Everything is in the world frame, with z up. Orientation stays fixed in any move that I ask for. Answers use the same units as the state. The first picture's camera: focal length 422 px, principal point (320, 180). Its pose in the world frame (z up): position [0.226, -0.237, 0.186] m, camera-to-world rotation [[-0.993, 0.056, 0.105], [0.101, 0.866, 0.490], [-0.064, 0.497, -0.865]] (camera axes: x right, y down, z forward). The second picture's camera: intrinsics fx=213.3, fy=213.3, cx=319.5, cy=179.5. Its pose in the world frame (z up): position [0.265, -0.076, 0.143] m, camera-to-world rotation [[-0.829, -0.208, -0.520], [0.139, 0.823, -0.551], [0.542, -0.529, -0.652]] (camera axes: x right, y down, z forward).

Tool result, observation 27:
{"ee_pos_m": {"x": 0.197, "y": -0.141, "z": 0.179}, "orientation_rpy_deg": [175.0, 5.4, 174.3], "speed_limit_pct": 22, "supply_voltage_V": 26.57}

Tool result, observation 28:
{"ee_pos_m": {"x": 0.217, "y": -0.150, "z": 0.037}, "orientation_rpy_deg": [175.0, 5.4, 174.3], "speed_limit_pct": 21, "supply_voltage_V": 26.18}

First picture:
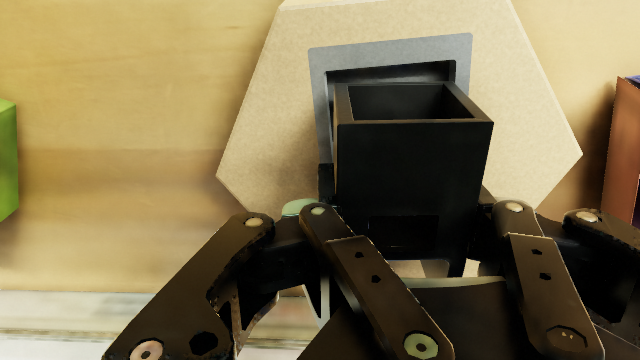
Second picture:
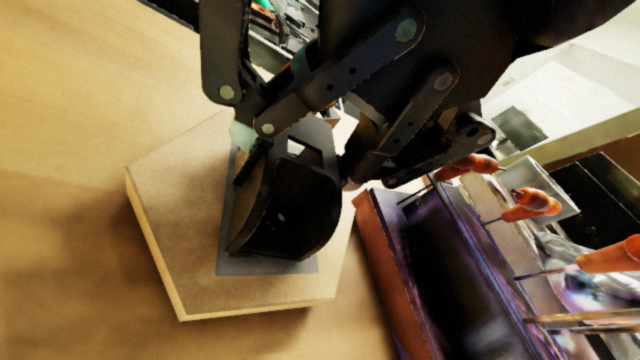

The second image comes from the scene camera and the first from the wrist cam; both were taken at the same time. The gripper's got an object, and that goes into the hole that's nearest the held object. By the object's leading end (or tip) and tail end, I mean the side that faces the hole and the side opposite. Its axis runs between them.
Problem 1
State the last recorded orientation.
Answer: [175.0, 5.4, 174.3]

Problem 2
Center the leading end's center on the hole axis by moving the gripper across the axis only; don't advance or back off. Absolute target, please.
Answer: {"x": 0.215, "y": -0.153, "z": 0.037}

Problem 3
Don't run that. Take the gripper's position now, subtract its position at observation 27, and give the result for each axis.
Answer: {"x": 0.020, "y": -0.009, "z": -0.142}
